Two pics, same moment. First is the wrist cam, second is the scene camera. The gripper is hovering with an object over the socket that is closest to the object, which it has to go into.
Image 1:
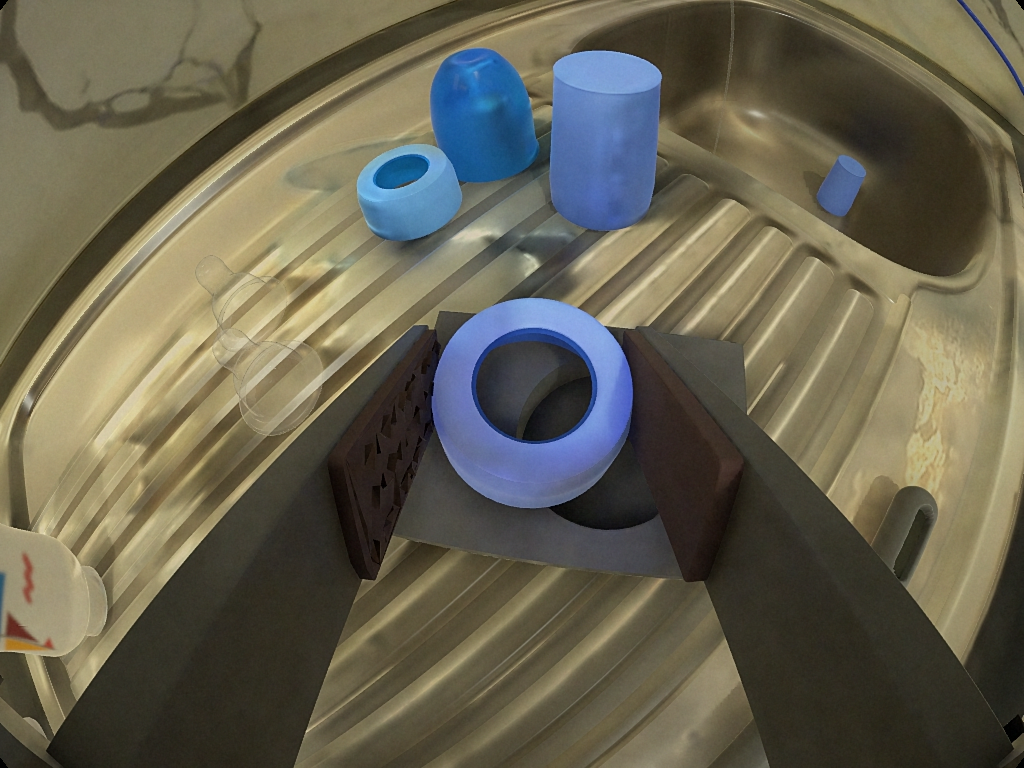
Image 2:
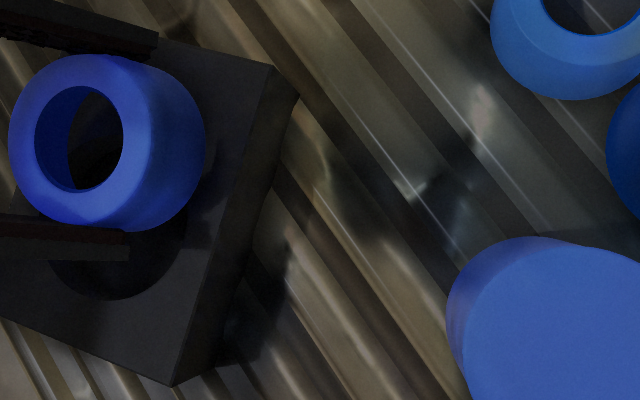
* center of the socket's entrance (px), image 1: (608, 436)
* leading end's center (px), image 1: (531, 415)
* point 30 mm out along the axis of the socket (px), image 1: (626, 386)
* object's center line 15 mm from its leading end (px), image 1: (533, 393)
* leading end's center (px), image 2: (131, 148)
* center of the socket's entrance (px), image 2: (110, 216)
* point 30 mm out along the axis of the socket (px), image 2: (30, 206)
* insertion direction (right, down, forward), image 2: [0.22, 0.10, 0.97]
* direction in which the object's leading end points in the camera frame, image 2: [0.27, 0.01, 0.96]
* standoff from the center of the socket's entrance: 3 mm
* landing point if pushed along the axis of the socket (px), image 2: (138, 150)
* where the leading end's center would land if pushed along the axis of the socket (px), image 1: (531, 420)
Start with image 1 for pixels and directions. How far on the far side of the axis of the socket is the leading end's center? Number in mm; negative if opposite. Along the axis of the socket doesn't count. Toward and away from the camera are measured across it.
3
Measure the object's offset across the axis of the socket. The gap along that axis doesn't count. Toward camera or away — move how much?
3 mm toward the camera.
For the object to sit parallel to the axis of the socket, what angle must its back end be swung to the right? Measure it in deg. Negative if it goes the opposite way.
-6
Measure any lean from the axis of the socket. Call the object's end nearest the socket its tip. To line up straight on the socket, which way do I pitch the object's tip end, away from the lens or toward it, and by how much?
Toward the lens, 2°
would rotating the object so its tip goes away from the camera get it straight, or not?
no
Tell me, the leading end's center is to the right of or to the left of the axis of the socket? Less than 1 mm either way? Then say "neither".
left
